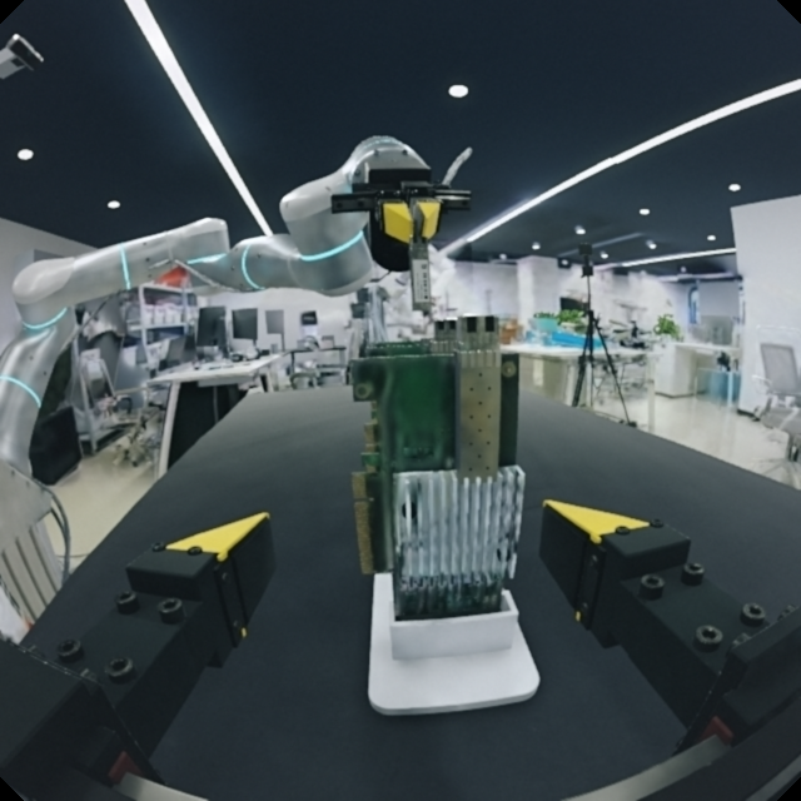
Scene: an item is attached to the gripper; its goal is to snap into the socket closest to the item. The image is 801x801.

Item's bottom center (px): (421, 311)
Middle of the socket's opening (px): (430, 337)
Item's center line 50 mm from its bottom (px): (418, 246)
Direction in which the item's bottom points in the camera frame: [0.04, 0.99, 0.13]
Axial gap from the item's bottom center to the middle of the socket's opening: 19.9 mm
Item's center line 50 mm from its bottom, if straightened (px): (418, 245)
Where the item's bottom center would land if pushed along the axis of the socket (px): (422, 338)

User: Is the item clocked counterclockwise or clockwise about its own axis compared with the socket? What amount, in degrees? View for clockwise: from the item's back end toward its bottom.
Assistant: Unclear from this view: somewhere between 17.0° clockwise and 15.0° counterclockwise. I'd look again from closer, or from another side.

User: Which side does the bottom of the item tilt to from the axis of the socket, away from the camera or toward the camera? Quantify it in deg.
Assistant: Toward, 3.9°

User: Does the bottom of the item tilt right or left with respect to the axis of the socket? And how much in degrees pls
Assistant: Right, 0.5°

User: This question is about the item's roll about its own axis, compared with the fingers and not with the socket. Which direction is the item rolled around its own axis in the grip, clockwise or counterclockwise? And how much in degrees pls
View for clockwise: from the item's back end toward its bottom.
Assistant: Can't tell exactly from this view: probably between 17.0° clockwise and 14.0° counterclockwise. I'd look again from closer, or from another side.

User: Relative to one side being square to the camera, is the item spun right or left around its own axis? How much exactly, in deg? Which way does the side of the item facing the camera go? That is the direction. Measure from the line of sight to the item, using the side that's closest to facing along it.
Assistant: Unclear from this view: somewhere between 1.0° right and 33.0° right. I'd look again from closer, or from another side.
